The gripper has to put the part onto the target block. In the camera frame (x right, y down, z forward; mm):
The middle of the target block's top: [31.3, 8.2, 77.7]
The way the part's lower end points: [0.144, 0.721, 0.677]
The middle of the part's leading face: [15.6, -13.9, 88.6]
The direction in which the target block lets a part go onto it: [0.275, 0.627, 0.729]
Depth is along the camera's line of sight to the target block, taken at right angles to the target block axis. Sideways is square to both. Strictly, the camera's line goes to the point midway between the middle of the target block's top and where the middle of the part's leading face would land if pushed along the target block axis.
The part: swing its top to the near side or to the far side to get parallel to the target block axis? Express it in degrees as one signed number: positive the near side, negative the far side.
6.8

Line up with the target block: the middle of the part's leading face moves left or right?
right

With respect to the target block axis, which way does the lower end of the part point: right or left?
left

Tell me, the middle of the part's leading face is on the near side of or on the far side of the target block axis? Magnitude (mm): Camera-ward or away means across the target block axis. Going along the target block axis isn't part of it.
far side, 22.4 mm
